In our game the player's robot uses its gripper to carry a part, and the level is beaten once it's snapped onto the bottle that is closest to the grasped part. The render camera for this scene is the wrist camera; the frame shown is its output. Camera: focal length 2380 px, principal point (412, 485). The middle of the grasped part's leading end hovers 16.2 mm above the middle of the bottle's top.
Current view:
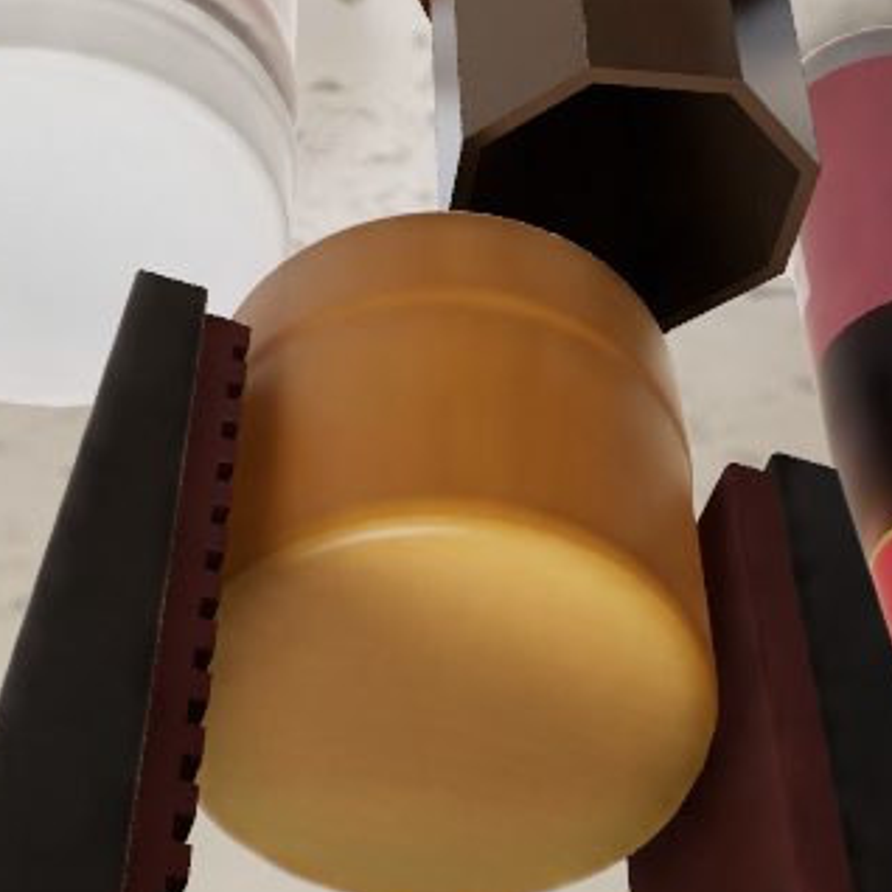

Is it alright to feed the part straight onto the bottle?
No. Swing the part's rear end 13° away from the camera, pivoting on its leading end. Shift the part 14.2 mm right and 1.6 mm toward the camera. Then slide it straight on.
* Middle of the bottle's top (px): (627, 210)
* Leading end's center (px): (442, 406)
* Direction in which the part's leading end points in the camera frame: [0.02, -0.63, 0.78]
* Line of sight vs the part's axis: 37°
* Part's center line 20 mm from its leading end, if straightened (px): (451, 641)
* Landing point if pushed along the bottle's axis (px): (437, 240)
